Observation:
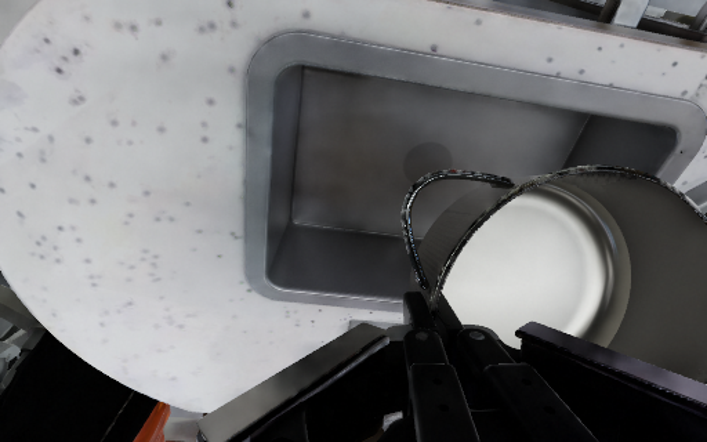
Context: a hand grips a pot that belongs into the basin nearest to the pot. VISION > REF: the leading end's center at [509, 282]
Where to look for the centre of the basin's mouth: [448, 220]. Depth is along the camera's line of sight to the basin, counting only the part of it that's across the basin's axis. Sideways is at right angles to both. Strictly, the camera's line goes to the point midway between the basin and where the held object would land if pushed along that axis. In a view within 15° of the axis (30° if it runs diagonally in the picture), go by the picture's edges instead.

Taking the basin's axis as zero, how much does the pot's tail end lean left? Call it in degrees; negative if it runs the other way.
-17

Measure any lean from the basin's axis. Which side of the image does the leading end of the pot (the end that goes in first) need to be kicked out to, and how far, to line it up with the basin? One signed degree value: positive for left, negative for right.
-17°

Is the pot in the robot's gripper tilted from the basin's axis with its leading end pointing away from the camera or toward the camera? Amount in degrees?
Away, 24 deg

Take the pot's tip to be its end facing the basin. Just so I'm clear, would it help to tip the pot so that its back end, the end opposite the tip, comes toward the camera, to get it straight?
No

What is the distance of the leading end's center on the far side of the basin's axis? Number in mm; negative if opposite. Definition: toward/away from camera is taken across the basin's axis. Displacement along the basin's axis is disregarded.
19.6

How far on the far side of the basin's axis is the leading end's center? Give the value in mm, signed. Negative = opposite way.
19.6

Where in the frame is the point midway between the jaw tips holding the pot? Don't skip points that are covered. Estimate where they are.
[422, 311]

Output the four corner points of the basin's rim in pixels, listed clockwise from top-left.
[276, 60], [689, 130], [553, 318], [265, 289]

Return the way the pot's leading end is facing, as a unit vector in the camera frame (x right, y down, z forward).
[-0.10, -0.14, 0.99]

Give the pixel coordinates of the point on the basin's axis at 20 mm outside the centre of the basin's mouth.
[455, 240]

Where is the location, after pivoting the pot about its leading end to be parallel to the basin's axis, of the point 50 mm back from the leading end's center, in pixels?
[547, 362]

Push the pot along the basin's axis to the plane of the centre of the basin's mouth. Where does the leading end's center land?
[484, 231]
